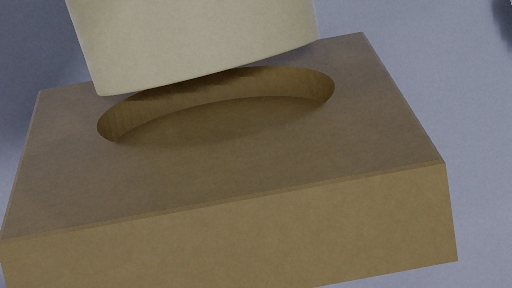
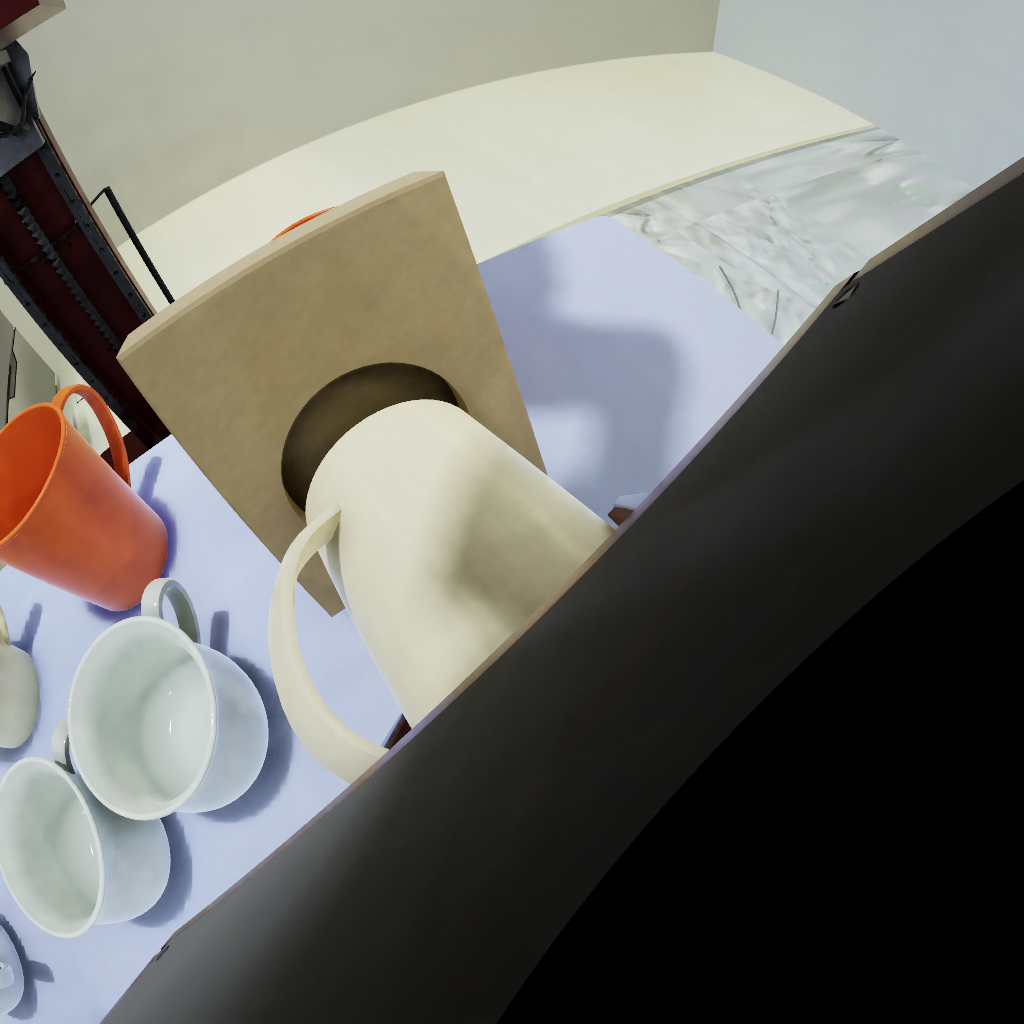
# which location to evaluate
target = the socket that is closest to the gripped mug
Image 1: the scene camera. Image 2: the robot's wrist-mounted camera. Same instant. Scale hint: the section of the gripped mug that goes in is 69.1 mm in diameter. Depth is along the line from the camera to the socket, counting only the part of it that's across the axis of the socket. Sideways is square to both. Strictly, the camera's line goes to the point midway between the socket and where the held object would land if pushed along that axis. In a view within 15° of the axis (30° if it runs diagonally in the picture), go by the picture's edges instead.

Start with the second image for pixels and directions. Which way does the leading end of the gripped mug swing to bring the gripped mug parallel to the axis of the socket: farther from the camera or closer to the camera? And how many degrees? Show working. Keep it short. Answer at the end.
Leading end at [398, 487]
50 mm back along its center line: [481, 588]
If it were straight, that would be at [460, 579]
The difference has a component of 22.9 px farther from the camera
At about 2.3 px/mm, that's 22.9 / 2.3 = 10.0 mm
Its tail end leans asin(10.0 / 50) = 12° that way, so its leading end points closer to the camera
Final answer: farther, 12°

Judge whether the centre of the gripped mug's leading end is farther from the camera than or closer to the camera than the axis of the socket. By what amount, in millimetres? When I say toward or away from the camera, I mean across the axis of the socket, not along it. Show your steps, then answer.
The second image: leading end at [398, 487], socket at [381, 459]
The first image: leading end at [209, 65], socket at [215, 103]
Let g be the gap along the axis, d the offset away from the second image's camera, and s the offset to the right in the second image
s ≈ -0.4 mm
In the second image it looks 10.8 mm out along the axis: 0.55 g + 0.83 d = 10.8
In the first image it looks 11.4 mm out along the axis: 0.96 g + 0.29 d - 0.01 s = 11.4
Solving: g = 9.9 mm, d = 6.4 mm
Final answer: farther, 6.4 mm
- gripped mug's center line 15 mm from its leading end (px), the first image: [196, 16]
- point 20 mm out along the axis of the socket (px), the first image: [203, 38]
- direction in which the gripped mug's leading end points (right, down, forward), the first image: [0.25, 0.96, 0.13]
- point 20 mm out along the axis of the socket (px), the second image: [400, 488]
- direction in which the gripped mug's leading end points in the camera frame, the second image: [-0.60, -0.61, 0.52]
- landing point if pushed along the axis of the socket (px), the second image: [388, 473]
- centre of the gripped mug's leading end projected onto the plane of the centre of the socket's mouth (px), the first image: [214, 97]
